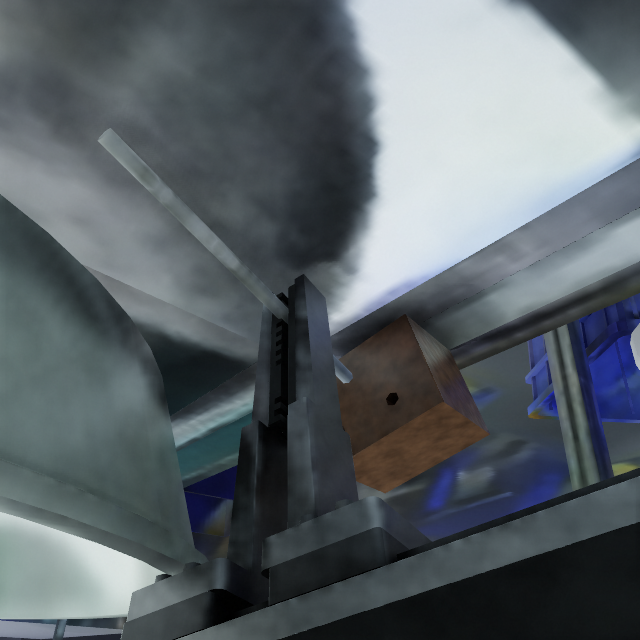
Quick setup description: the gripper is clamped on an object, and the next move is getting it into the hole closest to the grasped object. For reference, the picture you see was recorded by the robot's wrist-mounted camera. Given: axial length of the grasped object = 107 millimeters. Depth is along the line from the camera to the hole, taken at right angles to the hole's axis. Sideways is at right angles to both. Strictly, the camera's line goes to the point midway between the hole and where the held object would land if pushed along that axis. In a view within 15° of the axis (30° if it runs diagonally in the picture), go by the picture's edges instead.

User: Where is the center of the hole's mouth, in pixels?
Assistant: (392, 398)
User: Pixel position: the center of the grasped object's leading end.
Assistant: (347, 378)
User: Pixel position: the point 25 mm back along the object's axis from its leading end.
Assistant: (305, 335)
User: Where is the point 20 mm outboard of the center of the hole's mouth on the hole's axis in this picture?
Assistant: (360, 379)
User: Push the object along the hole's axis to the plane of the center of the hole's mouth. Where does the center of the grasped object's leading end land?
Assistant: (383, 399)
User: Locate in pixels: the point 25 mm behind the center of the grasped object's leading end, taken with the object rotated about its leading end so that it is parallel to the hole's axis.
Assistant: (301, 349)
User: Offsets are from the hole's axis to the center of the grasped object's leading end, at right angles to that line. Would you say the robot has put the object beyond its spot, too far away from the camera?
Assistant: Yes
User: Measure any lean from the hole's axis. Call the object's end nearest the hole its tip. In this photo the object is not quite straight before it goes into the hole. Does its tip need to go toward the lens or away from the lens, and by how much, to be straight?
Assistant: Away from the lens, 6°
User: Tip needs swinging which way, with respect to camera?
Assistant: Away from the camera.
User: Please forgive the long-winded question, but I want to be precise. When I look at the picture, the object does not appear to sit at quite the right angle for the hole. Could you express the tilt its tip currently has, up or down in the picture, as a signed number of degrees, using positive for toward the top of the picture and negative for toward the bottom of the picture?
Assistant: -10°
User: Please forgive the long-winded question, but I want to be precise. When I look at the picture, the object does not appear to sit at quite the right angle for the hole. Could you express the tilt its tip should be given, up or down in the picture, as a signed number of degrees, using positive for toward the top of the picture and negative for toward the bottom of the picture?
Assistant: +10°
